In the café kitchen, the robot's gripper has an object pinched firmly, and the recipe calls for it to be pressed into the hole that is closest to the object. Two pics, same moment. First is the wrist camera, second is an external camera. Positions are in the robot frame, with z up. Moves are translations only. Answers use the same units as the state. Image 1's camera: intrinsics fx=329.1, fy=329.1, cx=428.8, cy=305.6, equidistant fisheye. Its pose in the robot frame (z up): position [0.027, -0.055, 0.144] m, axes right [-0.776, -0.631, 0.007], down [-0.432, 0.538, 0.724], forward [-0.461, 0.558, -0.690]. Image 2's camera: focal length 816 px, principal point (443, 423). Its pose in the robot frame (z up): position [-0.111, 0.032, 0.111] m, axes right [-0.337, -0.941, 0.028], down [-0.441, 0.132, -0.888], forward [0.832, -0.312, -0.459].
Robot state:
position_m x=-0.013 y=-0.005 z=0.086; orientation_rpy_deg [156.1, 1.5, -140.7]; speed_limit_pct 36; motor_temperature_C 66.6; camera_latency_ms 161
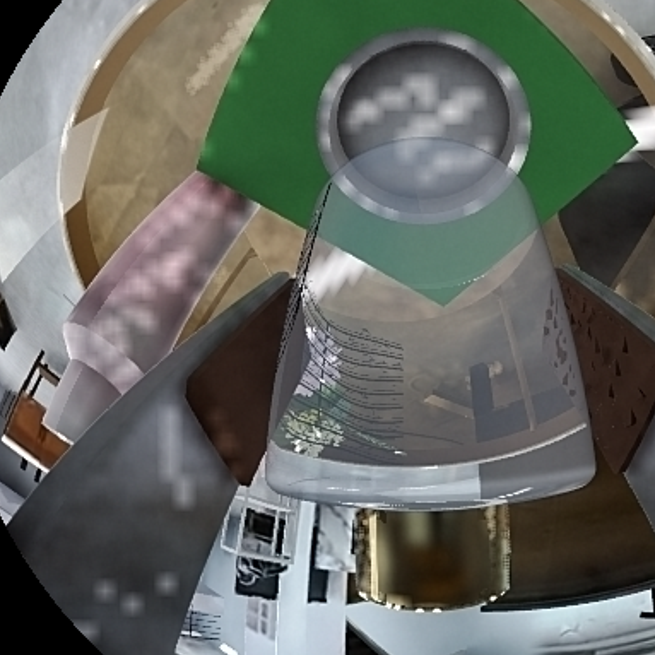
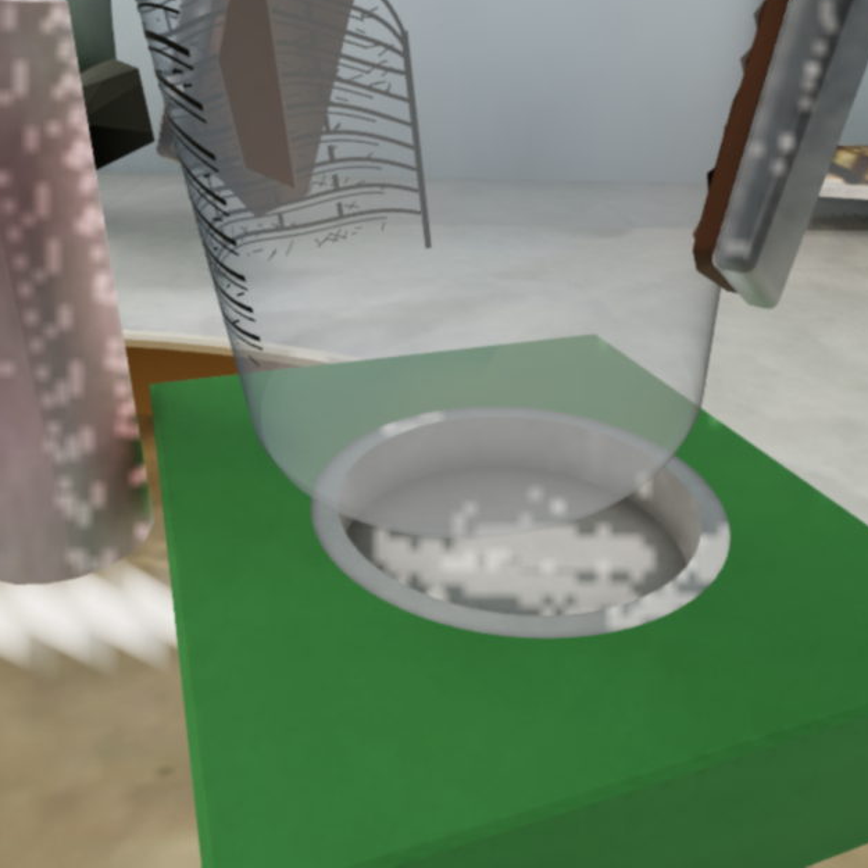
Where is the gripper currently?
x=-0.013 y=-0.005 z=0.086

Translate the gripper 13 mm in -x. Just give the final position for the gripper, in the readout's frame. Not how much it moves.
x=-0.026 y=-0.005 z=0.086

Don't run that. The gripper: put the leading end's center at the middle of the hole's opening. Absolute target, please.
x=0.000 y=-0.021 z=0.055
